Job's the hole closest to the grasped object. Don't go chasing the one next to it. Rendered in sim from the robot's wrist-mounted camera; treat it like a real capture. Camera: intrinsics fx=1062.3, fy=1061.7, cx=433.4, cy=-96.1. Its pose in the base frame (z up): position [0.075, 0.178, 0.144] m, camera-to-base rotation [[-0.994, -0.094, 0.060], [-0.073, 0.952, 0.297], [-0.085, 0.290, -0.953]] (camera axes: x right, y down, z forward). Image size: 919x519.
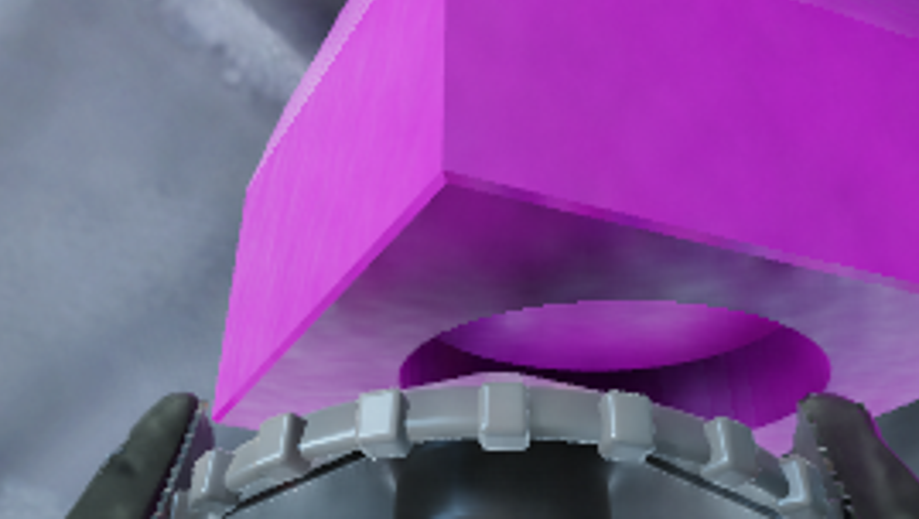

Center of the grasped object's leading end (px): (500, 402)
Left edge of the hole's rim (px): (399, 388)
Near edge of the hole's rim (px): (614, 300)
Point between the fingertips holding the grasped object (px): (500, 442)
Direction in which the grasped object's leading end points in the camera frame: [0.03, -0.63, 0.78]
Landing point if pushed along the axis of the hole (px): (498, 332)
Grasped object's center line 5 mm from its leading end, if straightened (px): (501, 463)
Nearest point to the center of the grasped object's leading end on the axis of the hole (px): (615, 451)
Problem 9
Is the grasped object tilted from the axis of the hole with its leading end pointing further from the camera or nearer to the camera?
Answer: Further
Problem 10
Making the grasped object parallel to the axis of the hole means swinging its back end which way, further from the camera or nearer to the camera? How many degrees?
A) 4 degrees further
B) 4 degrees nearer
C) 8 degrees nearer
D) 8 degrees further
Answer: D
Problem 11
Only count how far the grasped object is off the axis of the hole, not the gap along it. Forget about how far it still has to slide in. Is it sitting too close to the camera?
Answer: Yes
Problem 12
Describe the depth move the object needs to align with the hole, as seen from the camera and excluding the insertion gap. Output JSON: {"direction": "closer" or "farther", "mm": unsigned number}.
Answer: {"direction": "farther", "mm": 14.8}
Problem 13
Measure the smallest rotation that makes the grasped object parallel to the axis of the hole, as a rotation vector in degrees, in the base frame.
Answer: [-8, -1, 0]
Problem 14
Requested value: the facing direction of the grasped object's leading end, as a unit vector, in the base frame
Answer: [0.08, -0.37, -0.93]
